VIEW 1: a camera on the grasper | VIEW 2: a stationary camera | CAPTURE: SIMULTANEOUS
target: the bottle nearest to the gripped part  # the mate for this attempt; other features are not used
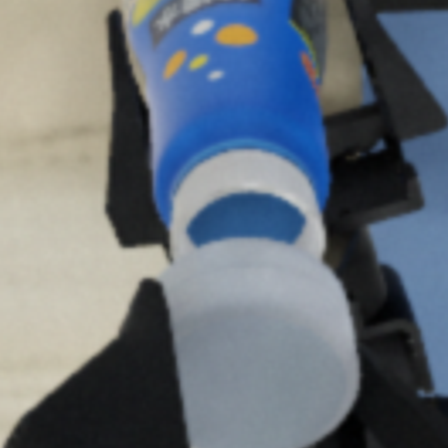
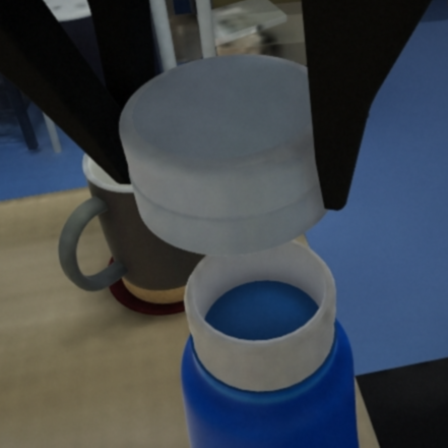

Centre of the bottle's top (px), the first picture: [248, 248]
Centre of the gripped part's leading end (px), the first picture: [245, 321]
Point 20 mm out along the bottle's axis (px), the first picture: [254, 302]
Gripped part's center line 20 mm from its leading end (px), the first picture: [250, 390]
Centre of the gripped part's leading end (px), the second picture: [237, 184]
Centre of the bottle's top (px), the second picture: [259, 285]
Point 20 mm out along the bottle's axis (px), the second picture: [252, 221]
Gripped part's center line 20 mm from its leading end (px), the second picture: [225, 101]
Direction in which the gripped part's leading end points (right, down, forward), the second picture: [0.09, 0.80, 0.60]
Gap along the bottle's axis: 28.6 mm
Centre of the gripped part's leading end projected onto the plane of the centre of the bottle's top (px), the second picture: [247, 279]
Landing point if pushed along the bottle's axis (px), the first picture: [238, 241]

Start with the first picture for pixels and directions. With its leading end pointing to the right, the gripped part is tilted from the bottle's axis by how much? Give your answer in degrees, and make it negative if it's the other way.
1

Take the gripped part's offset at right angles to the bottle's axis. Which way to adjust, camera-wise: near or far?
Far.
